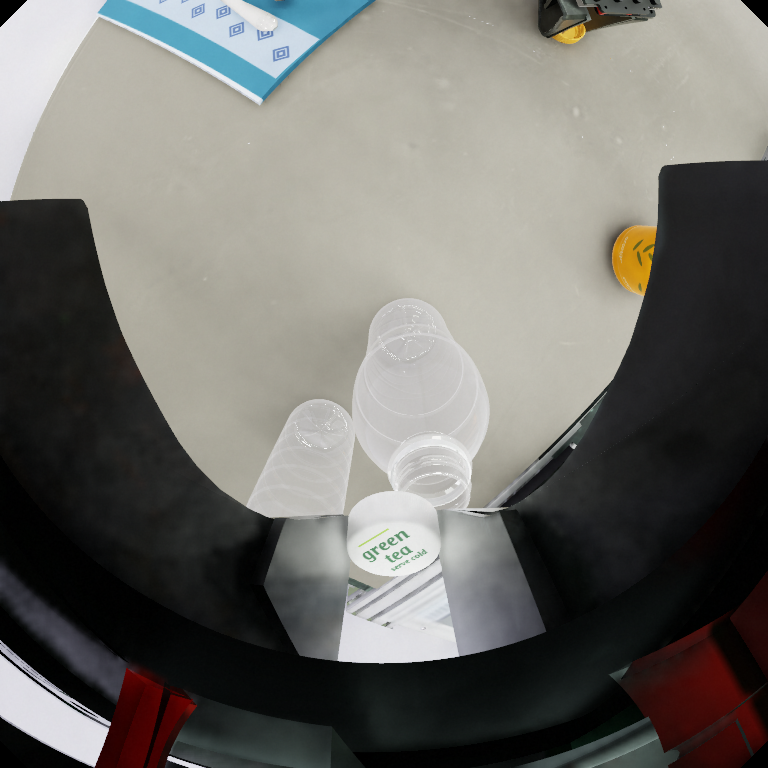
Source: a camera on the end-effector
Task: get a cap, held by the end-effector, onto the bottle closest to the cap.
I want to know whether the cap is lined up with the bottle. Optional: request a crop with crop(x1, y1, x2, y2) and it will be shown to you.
crop(240, 380, 500, 640)
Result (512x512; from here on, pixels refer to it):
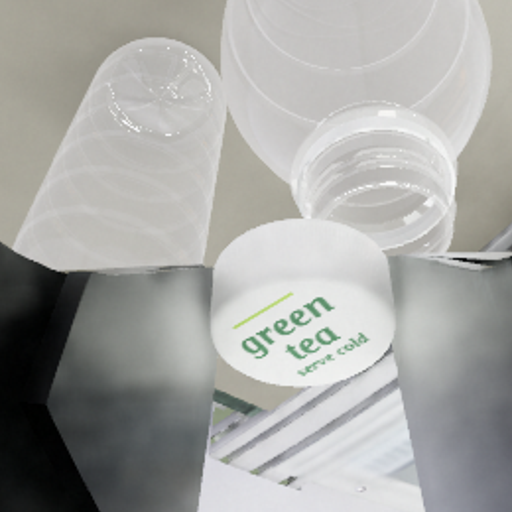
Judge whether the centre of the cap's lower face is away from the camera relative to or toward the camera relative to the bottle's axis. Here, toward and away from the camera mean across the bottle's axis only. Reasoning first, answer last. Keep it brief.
Leading end at (301, 282), bottle at (383, 237)
Gap along the axis ≈ 5.1 mm
Pushed straight on, it lands at (301, 262)
Its miss has a component of 18.5 px away from the camera
Scale that way ≈ 4.11 px/mm
Offset = 18.5 / 4.11 = 4.5 mm
Answer: Away
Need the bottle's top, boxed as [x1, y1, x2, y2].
[312, 181, 453, 286]
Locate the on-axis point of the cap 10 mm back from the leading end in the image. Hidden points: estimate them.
(303, 326)
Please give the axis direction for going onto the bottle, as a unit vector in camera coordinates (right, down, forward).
[0.02, -0.40, 0.92]
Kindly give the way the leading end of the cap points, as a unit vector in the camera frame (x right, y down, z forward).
[-0.01, -0.42, 0.91]
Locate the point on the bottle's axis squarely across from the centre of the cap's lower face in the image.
(386, 257)
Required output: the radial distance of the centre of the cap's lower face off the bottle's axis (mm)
15.3 mm
